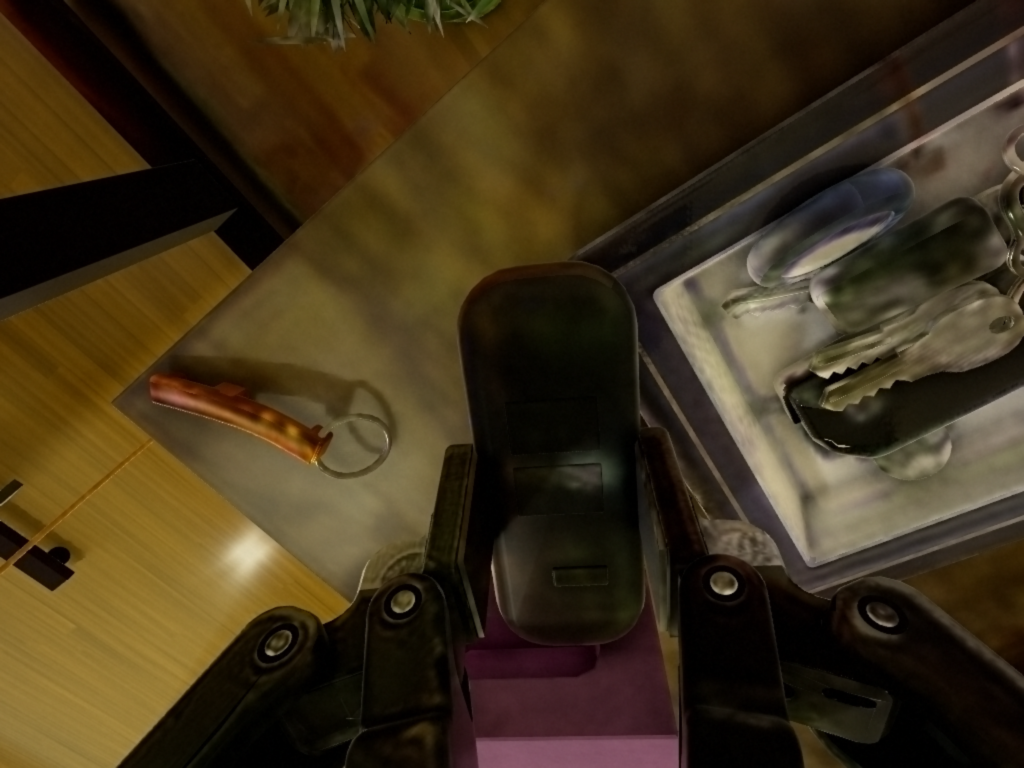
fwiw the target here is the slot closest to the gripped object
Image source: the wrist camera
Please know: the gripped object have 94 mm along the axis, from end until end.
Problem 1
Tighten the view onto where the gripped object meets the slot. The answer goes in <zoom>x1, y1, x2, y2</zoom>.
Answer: <zoom>310, 170, 880, 740</zoom>
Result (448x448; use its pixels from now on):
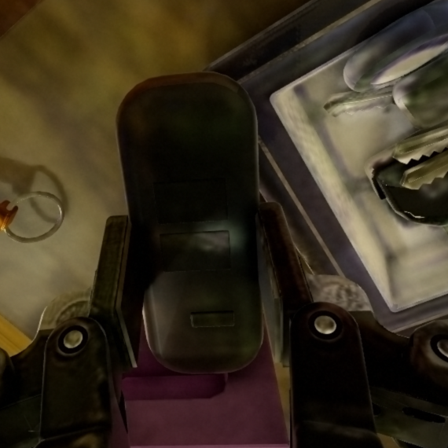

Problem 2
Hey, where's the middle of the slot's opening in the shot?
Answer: [163, 373]

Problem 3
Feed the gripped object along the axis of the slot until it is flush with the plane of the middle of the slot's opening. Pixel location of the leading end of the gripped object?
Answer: [207, 369]

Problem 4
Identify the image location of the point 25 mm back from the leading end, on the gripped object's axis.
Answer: [201, 301]

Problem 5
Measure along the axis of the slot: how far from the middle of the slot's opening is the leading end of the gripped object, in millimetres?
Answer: 2 mm

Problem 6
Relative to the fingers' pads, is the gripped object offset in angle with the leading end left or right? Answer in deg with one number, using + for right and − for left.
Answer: -1

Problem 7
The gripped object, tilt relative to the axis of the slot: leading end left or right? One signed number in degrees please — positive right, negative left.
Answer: -1

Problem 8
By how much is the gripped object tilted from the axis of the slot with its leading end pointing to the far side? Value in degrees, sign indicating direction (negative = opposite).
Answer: -6

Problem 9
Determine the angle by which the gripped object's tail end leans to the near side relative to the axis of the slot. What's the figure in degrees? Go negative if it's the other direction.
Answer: -6

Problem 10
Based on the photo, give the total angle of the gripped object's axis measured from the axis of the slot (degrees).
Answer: 6
